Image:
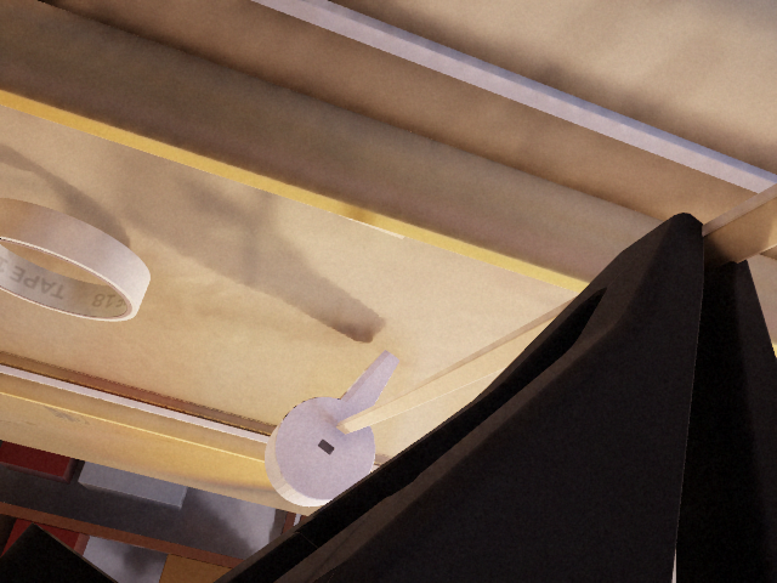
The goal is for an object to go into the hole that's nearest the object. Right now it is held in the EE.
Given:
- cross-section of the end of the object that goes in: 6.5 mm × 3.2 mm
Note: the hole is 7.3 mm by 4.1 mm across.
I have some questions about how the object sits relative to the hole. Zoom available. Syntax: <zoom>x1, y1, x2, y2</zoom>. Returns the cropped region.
<zoom>270, 350, 400, 480</zoom>
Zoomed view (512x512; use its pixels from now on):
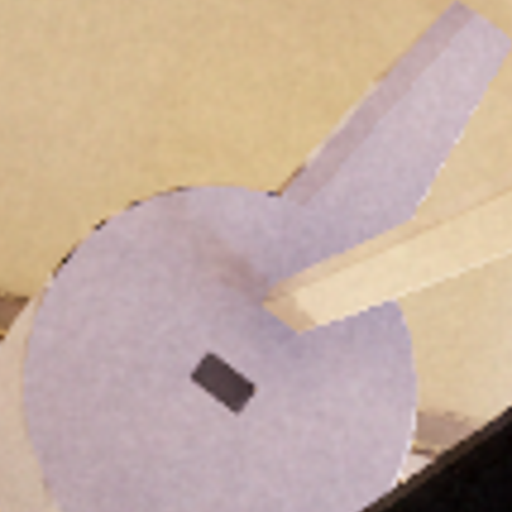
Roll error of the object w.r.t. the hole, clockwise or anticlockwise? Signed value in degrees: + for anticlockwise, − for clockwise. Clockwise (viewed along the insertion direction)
1
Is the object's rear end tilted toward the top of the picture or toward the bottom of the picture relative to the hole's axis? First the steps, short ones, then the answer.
Leading end at [287, 307]
50 mm back along its center line: [387, 259]
If it were straight, that would be at [399, 220]
The difference has a component of 39.0 px toward the bottom of the picture
At about 9.9 px/mm, that's 39.0 / 9.9 = 3.9 mm
Its rear end leans asin(3.9 / 50) = 4° that way, so its leading end points toward the top of the picture
Final answer: down
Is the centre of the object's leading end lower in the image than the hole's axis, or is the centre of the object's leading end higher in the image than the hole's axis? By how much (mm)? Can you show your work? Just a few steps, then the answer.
Leading end at [287, 307], hole at [223, 382]
Gap along the axis ≈ 3.1 mm
Pushed straight in, it lands at [281, 312]
Its miss has a component of 73.1 px toward the top of the picture
Scale that way ≈ 8.59 px/mm
Offset = 73.1 / 8.59 = 8.5 mm
Final answer: 8.5 mm higher
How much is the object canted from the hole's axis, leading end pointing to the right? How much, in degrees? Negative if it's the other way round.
1
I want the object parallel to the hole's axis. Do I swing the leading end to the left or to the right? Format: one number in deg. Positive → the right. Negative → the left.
-1
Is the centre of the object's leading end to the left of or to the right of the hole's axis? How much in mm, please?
6.7 mm right
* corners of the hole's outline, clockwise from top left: [209, 349], [258, 387], [238, 416], [188, 377]
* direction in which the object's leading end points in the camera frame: [-0.26, 0.28, 0.92]
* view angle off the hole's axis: 14°
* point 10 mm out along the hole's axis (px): [241, 369]
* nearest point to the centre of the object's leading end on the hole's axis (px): [229, 378]
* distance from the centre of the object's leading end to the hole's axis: 10.8 mm
